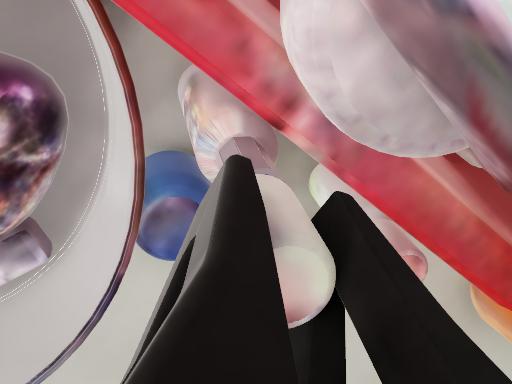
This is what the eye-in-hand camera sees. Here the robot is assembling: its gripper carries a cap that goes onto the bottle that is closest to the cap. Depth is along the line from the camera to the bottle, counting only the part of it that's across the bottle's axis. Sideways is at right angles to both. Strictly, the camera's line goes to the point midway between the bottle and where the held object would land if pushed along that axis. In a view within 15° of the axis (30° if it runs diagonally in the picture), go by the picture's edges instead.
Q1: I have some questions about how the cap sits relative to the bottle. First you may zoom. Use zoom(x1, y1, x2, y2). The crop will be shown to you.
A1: zoom(100, 70, 380, 350)
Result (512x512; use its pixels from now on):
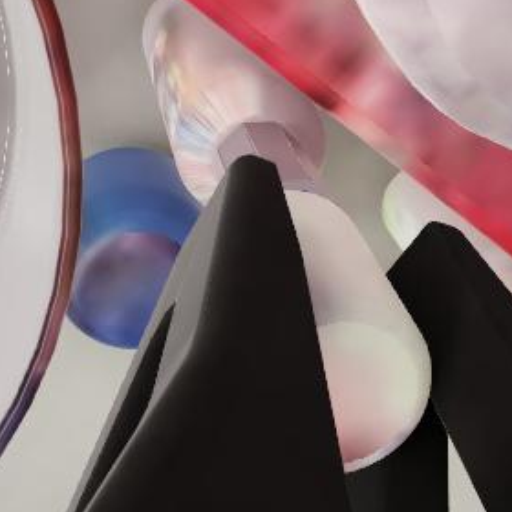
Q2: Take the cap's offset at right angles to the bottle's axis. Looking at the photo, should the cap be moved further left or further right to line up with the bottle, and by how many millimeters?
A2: Further right, 2.6 mm
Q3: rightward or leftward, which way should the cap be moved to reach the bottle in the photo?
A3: rightward
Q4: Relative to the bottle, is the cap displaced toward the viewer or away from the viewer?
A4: Toward the viewer
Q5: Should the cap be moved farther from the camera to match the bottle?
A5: Yes
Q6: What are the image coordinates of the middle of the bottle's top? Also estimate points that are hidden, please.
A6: [289, 226]
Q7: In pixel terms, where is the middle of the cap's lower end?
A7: [280, 261]
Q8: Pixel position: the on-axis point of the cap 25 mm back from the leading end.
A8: [334, 389]
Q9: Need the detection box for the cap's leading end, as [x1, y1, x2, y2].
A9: [199, 185, 360, 333]
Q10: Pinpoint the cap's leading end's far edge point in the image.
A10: [310, 325]
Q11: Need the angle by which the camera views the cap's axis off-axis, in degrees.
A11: 27°
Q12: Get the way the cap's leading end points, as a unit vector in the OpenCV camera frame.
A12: [-0.18, -0.39, 0.90]
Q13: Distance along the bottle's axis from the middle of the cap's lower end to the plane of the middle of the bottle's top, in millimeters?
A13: 19.7 mm
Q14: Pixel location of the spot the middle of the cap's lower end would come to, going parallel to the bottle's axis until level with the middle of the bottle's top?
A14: [250, 191]
